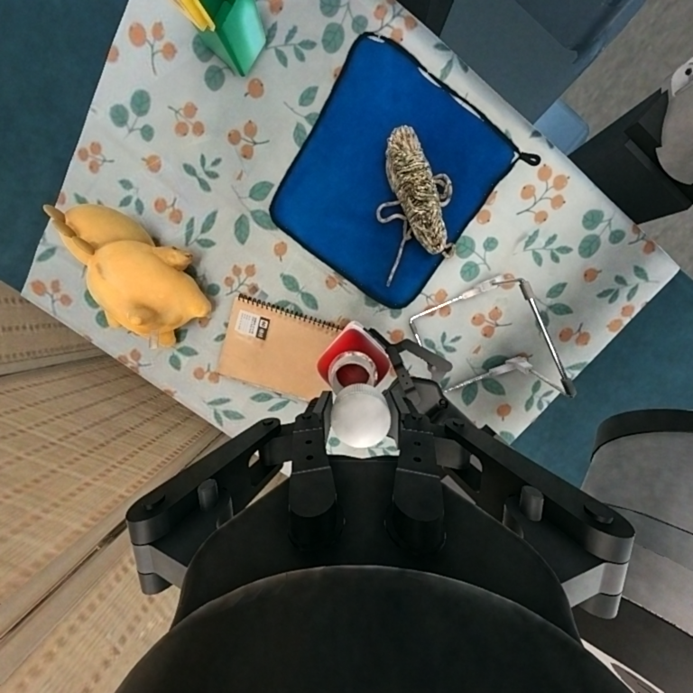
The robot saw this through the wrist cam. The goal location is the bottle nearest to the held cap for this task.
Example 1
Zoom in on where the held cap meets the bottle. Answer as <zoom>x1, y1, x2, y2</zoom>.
<zoom>270, 300, 440, 470</zoom>
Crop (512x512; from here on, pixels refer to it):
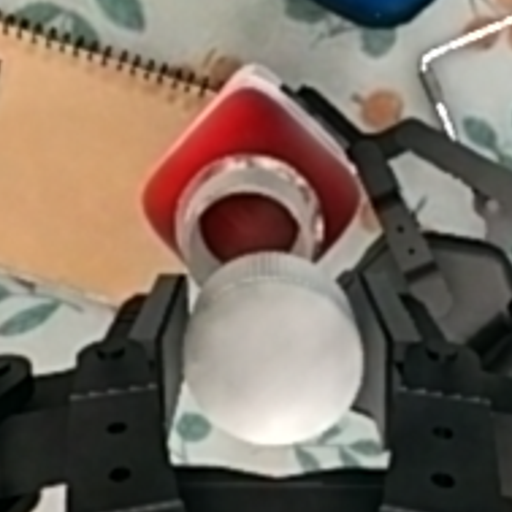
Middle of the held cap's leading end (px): (271, 331)
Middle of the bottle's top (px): (246, 248)
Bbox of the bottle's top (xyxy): [182, 184, 312, 309]
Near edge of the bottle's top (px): (247, 183)
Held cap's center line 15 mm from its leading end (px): (271, 361)
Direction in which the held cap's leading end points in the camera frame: [0.05, -0.16, 0.99]
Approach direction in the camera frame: [0.05, -0.17, 0.98]
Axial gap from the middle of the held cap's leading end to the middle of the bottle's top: 6 mm
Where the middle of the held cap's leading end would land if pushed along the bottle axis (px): (270, 320)
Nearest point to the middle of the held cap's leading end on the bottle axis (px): (246, 256)
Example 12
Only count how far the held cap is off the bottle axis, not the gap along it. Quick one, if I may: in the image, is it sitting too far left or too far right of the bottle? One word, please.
right
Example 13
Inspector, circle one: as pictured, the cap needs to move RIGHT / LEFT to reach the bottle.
Left
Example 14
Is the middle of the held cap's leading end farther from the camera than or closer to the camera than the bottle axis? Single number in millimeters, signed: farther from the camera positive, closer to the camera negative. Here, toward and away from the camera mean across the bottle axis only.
19
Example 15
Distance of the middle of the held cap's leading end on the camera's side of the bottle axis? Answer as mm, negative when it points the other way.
-19
